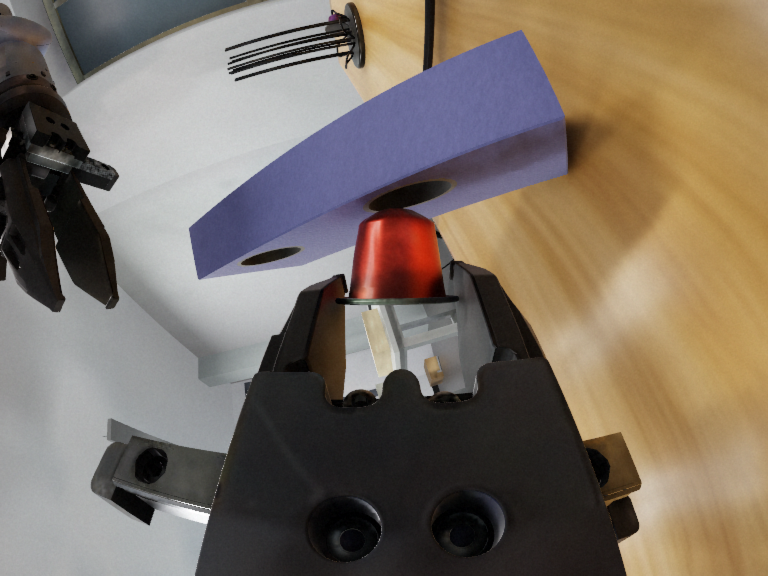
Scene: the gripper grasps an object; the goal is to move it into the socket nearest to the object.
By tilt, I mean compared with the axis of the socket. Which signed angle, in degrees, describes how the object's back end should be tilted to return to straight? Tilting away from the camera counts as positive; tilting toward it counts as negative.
+2°

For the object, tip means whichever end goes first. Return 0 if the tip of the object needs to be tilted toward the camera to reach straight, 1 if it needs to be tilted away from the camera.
0

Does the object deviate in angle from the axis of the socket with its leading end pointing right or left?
Right

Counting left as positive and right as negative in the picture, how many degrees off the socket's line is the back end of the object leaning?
14°

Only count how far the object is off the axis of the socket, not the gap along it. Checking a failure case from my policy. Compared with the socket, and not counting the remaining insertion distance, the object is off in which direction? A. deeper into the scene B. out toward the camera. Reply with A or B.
B

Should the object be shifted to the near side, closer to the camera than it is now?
No

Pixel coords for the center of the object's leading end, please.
(395, 212)

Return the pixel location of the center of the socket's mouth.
(410, 196)

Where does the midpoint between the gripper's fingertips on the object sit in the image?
(398, 275)

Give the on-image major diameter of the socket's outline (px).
86

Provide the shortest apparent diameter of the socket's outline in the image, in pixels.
20

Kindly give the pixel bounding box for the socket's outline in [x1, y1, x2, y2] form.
[368, 180, 451, 210]

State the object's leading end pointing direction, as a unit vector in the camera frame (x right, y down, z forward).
[-0.02, -1.00, 0.00]

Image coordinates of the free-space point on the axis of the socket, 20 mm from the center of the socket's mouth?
(427, 256)

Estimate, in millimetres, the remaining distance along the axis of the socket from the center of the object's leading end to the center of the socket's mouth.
4.6 mm

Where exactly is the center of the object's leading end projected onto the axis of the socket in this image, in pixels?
(414, 210)

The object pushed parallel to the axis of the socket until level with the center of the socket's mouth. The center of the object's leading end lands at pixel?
(391, 198)
